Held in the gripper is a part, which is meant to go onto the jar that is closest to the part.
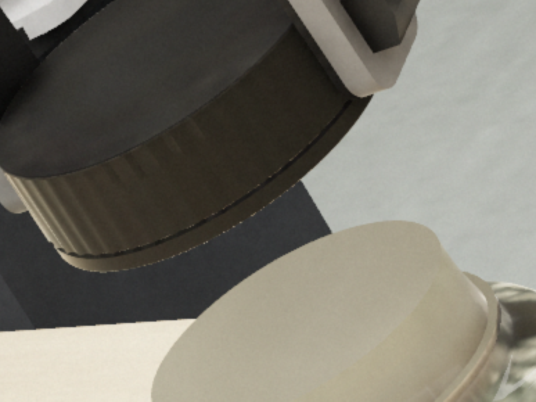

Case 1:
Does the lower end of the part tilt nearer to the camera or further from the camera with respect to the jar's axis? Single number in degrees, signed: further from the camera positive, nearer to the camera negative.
+4
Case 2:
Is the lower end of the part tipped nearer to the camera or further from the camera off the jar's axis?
further
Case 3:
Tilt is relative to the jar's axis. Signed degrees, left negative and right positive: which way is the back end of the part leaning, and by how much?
-3°
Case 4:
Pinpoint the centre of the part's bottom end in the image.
(219, 141)
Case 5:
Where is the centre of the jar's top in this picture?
(294, 320)
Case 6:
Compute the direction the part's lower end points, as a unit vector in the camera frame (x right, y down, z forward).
[0.51, 0.77, 0.37]
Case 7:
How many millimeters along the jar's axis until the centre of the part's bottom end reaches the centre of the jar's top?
33.6 mm
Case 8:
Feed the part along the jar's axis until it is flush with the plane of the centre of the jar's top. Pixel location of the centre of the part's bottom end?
(317, 304)
